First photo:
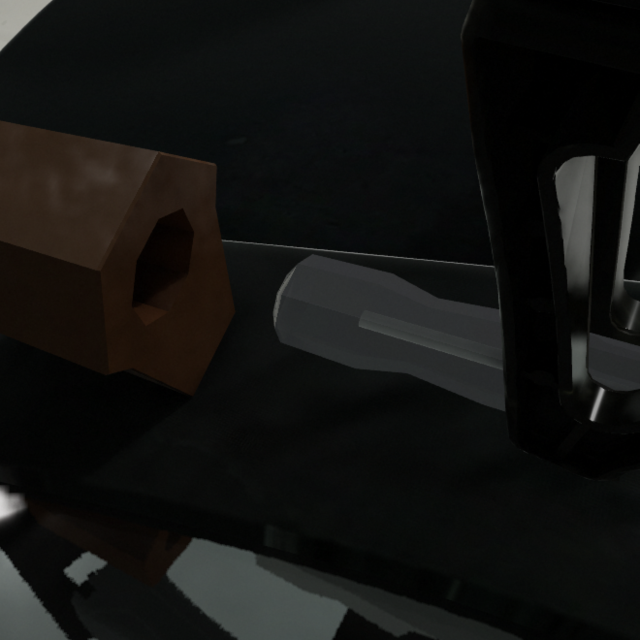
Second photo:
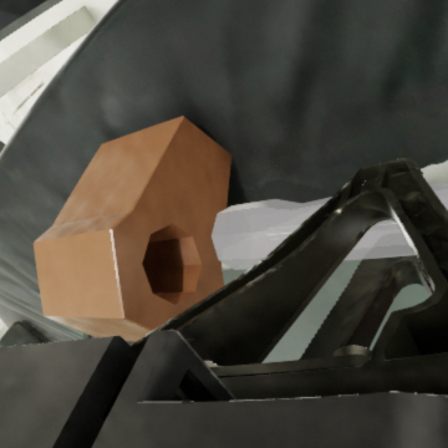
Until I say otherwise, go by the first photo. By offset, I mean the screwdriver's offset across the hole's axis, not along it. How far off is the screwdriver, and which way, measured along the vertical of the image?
1.3 mm toward the top
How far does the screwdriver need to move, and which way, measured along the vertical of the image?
1.3 mm toward the bottom
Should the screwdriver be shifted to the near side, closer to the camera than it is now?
Yes
